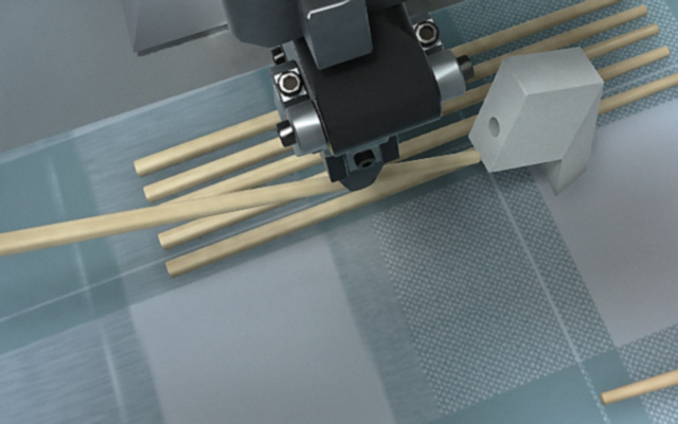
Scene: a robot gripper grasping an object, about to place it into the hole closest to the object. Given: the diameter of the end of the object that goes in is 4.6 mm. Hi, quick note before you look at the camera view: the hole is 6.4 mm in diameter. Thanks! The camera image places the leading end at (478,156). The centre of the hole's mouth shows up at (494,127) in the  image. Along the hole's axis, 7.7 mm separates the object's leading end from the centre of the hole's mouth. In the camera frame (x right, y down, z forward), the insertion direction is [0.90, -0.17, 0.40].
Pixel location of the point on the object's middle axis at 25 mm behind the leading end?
(407,169)

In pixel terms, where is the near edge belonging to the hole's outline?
(499,126)

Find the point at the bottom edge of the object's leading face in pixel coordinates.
(479,162)

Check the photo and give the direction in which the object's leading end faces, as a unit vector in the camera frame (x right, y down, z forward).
[0.91, -0.18, 0.37]

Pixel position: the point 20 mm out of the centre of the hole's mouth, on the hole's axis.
(439,136)

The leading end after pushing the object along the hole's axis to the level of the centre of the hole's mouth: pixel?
(499,152)

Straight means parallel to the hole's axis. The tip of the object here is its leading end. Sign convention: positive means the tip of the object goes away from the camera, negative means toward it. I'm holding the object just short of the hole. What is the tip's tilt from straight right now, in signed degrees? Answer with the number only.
-1.5

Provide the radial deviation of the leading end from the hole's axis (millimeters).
8
